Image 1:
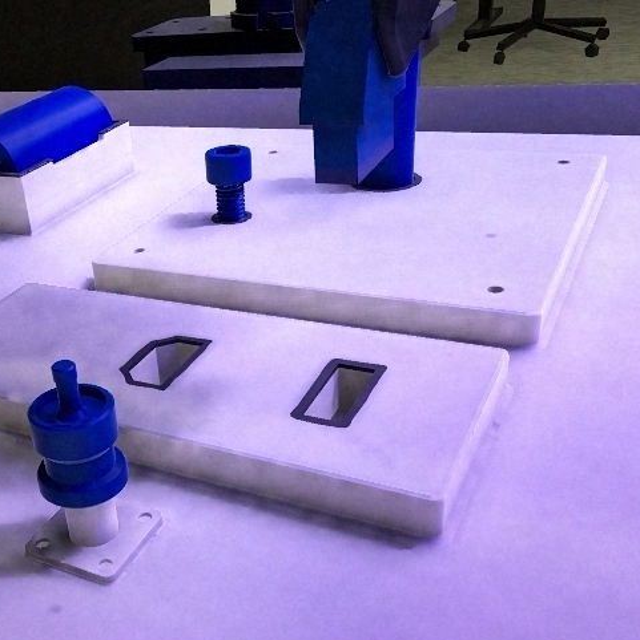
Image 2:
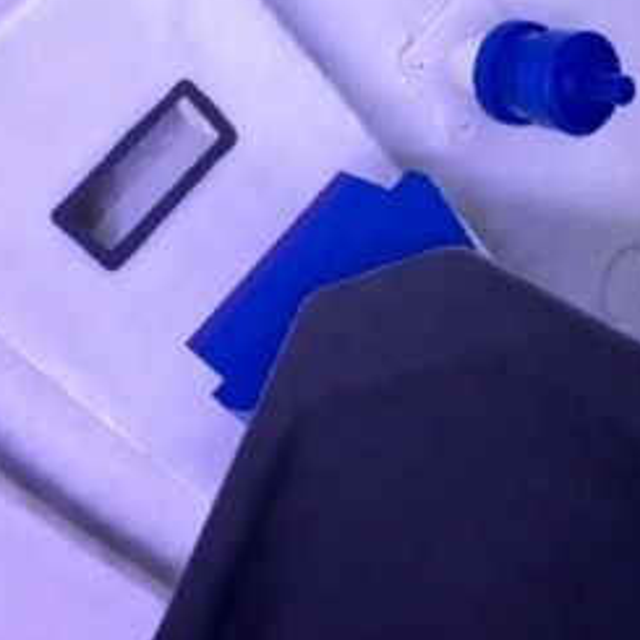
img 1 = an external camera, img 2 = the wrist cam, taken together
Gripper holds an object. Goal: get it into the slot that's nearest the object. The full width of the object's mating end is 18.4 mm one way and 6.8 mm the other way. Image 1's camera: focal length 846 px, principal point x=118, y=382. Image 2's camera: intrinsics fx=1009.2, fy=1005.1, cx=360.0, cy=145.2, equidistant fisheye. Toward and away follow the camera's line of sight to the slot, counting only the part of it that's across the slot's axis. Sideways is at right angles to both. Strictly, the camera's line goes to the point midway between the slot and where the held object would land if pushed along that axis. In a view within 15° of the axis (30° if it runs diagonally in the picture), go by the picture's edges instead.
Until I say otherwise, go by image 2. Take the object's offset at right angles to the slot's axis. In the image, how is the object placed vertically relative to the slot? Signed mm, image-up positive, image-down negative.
-1.7 mm
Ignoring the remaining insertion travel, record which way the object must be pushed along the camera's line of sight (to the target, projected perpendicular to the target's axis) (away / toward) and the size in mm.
Away, 2.4 mm
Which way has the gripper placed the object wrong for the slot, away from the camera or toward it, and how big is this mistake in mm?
Toward the camera, 2.4 mm.
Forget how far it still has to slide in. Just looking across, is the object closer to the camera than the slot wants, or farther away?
closer
